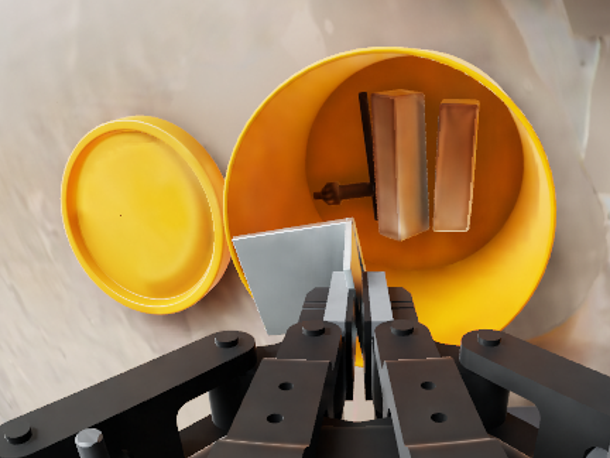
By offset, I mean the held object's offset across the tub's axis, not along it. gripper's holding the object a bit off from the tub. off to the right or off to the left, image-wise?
to the left

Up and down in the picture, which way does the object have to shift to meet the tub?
Up

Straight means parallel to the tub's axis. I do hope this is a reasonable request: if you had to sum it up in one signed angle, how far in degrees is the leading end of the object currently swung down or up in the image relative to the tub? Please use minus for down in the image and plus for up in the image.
+3°

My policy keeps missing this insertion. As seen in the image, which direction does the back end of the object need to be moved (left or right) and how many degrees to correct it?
Left, 12 degrees

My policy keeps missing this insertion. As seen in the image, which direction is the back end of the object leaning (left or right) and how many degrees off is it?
Right, 12 degrees

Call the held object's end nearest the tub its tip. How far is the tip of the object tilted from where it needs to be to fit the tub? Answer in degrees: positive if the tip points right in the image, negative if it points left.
-12°

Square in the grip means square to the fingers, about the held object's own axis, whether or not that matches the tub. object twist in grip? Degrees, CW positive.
-12°

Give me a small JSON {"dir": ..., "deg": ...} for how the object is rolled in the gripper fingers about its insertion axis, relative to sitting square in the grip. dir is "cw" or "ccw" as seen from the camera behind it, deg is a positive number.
{"dir": "ccw", "deg": 12}

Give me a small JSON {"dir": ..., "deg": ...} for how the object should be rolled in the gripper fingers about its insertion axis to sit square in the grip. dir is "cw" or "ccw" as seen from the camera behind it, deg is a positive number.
{"dir": "cw", "deg": 12}
